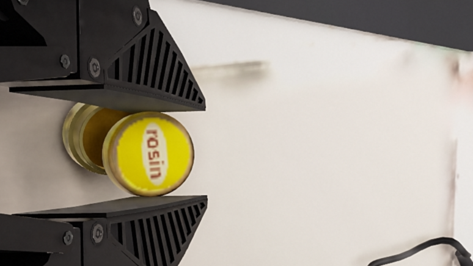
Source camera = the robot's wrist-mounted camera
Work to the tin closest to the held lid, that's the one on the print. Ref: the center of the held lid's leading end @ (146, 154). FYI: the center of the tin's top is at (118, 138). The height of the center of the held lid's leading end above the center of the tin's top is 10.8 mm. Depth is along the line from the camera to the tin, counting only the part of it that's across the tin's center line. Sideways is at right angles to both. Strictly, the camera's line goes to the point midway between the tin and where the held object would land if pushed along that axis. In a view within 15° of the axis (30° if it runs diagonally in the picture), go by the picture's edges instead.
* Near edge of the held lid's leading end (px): (105, 136)
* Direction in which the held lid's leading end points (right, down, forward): [-0.64, 0.02, 0.77]
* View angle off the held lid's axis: 19 degrees
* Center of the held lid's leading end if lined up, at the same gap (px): (129, 143)
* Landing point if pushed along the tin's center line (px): (134, 149)
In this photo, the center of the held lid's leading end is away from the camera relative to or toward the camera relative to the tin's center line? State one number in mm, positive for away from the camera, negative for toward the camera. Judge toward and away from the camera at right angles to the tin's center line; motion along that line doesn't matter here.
7.2
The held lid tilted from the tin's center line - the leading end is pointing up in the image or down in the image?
Down
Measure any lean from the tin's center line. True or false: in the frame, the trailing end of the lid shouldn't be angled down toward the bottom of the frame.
False
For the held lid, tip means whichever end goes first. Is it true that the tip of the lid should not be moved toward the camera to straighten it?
No
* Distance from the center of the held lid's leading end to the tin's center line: 7.3 mm
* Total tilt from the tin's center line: 13 degrees
